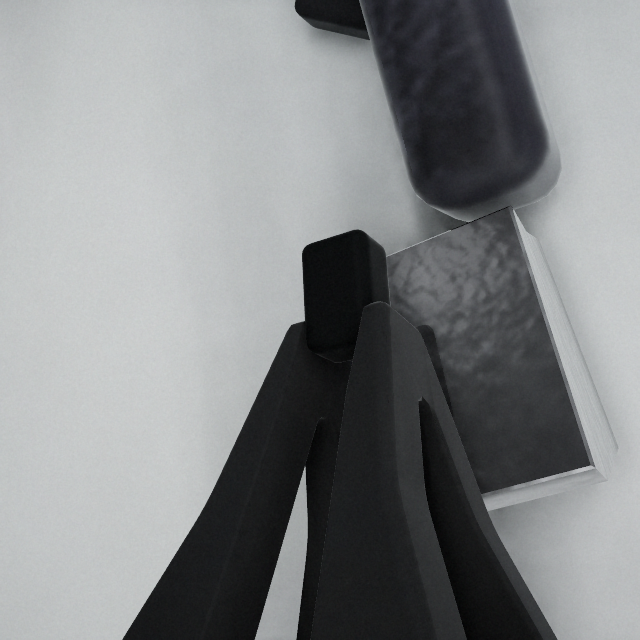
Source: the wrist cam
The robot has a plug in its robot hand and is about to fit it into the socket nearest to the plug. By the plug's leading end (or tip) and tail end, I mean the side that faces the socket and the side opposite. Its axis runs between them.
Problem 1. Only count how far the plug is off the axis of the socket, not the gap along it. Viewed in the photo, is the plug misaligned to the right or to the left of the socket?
Right
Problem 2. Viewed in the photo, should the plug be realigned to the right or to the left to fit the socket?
Left
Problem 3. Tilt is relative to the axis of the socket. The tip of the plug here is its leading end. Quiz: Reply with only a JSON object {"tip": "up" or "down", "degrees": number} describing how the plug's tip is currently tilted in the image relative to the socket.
{"tip": "up", "degrees": 4}
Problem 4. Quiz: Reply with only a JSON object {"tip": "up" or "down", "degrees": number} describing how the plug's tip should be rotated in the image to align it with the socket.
{"tip": "down", "degrees": 4}
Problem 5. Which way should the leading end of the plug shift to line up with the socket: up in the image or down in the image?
down
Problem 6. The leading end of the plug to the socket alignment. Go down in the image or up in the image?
down
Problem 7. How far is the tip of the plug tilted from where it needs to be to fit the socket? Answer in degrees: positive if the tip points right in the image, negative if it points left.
+2°
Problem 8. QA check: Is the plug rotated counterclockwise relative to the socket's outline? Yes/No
No
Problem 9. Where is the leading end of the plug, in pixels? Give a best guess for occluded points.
x=361, y=306
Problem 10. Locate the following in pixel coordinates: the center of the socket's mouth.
x=408, y=381
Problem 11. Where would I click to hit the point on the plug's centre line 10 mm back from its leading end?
x=331, y=287
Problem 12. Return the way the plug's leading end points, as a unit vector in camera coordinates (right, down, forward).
[0.51, 0.28, 0.82]
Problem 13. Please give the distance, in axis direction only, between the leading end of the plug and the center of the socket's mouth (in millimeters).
29.7
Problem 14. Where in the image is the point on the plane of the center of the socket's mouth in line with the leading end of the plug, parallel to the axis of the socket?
x=426, y=360
